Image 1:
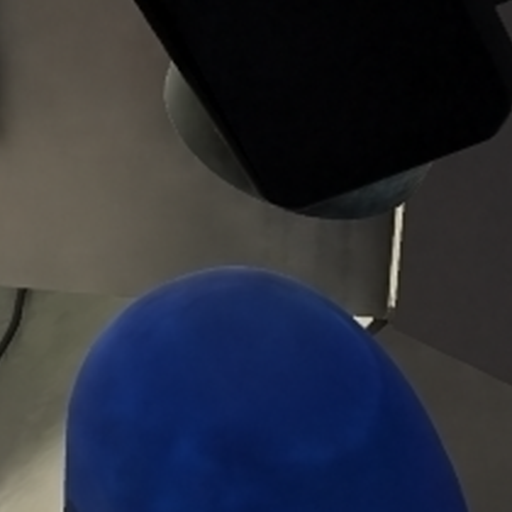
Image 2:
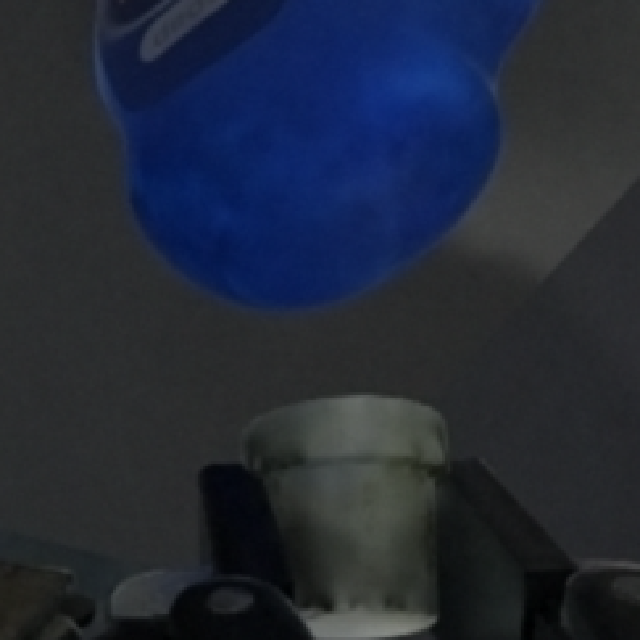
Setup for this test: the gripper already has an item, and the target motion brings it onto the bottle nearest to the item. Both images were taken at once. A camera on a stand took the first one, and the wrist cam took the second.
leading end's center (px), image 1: [295, 125]
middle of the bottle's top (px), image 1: [247, 325]
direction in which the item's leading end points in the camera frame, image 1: [-0.28, 0.62, 0.74]
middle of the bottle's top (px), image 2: [335, 254]
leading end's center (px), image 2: [340, 431]
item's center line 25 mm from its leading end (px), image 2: [356, 626]
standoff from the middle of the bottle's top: 27.0 mm
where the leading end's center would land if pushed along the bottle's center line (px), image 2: [322, 282]
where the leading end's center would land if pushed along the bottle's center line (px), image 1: [291, 340]
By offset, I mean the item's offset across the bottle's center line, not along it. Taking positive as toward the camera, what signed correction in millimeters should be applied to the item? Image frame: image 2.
+4.8 mm
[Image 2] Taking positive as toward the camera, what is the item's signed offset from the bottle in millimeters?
-4.8 mm
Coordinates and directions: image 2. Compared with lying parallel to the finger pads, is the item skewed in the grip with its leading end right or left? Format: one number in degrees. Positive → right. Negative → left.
1
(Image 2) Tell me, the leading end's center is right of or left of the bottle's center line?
left
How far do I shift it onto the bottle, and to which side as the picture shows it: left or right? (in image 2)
2.3 mm to the right
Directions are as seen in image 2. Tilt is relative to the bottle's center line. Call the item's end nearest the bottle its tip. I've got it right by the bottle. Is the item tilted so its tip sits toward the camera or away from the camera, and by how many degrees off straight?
Tip toward the camera, 19°
